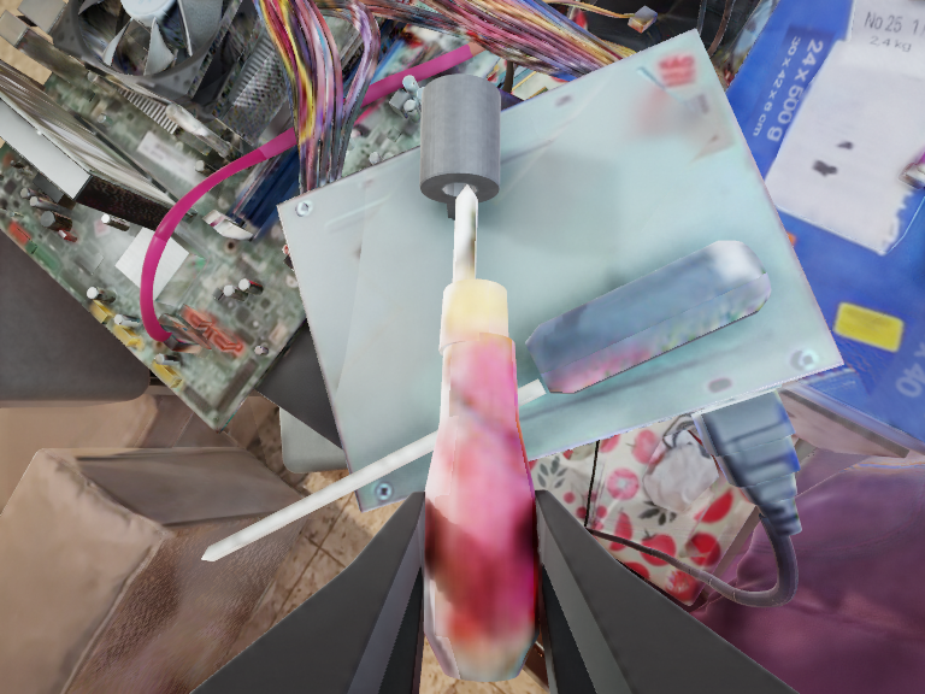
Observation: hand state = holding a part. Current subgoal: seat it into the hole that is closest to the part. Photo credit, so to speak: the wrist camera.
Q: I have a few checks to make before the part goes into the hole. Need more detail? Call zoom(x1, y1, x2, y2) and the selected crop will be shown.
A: zoom(370, 110, 550, 290)
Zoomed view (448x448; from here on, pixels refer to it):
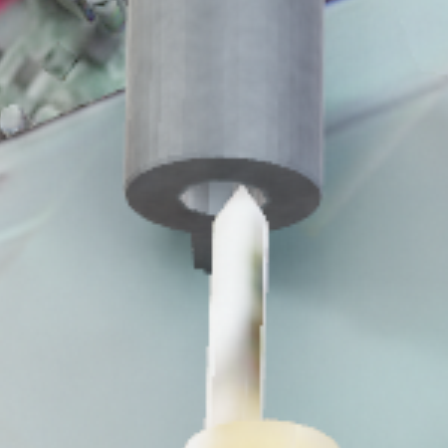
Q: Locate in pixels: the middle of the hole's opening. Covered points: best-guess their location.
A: [223, 199]
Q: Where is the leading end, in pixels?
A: [242, 183]
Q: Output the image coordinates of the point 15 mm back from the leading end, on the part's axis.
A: [238, 308]
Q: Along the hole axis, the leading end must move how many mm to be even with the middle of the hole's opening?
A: 2.1 mm
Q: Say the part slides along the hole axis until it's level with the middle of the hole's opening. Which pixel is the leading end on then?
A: [242, 164]
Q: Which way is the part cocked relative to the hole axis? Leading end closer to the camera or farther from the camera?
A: farther
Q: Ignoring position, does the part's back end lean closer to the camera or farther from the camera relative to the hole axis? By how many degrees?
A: 13.9 deg closer
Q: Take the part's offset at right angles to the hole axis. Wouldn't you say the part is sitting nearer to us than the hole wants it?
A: Yes
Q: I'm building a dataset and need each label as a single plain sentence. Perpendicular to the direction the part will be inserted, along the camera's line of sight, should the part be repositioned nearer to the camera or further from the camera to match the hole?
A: It should be repositioned further from the camera.
